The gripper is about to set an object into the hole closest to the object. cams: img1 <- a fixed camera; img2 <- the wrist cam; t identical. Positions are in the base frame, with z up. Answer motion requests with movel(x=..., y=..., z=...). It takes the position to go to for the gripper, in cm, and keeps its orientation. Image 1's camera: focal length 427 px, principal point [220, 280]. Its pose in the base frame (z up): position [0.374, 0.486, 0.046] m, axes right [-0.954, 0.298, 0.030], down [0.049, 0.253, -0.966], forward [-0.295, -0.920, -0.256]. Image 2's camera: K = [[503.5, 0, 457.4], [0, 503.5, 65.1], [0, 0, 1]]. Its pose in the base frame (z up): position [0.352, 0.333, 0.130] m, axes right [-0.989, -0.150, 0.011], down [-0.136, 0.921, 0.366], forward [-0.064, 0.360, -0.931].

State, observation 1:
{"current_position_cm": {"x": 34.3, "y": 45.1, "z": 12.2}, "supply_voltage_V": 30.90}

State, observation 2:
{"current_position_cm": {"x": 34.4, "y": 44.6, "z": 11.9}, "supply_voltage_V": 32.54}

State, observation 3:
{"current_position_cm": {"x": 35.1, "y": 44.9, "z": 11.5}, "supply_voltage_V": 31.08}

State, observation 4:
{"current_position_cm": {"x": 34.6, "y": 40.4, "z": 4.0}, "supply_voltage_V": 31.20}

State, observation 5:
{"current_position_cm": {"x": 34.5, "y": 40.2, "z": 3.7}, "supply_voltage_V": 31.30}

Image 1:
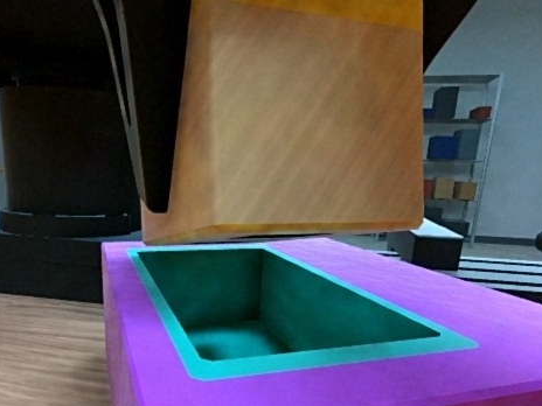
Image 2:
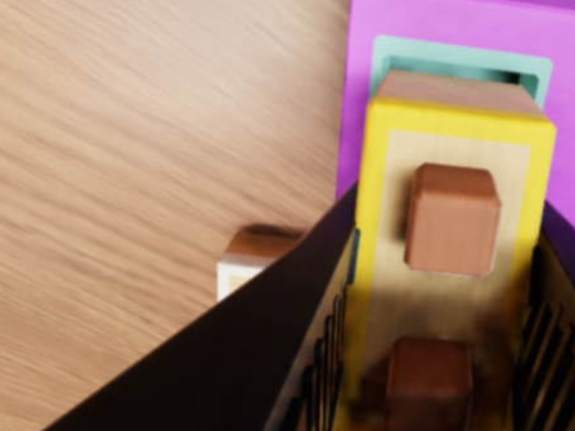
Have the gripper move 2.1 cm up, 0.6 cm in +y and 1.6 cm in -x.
movel(x=32.9, y=40.8, z=5.8)
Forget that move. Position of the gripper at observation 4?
{"x": 34.6, "y": 40.4, "z": 4.0}
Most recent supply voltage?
31.30 V
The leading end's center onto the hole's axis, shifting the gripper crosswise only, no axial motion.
movel(x=34.4, y=40.3, z=3.7)
